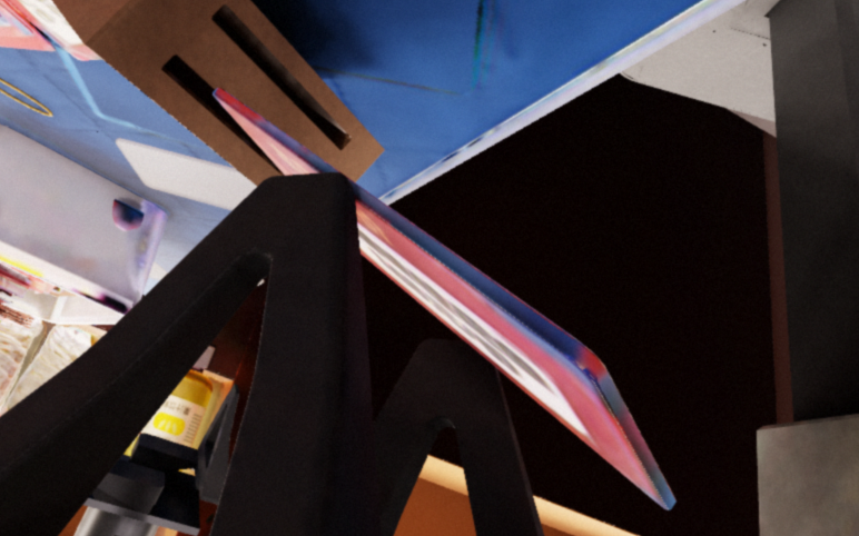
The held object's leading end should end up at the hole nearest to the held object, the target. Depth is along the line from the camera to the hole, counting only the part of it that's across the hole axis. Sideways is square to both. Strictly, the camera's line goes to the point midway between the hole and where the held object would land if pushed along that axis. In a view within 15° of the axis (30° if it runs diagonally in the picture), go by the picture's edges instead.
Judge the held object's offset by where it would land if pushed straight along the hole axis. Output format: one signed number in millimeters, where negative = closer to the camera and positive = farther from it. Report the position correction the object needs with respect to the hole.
4
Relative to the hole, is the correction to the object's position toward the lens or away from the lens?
Away from the lens
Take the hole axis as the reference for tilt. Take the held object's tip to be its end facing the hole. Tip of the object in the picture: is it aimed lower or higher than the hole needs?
lower
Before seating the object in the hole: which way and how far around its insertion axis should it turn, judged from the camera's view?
counterclockwise 5.0°
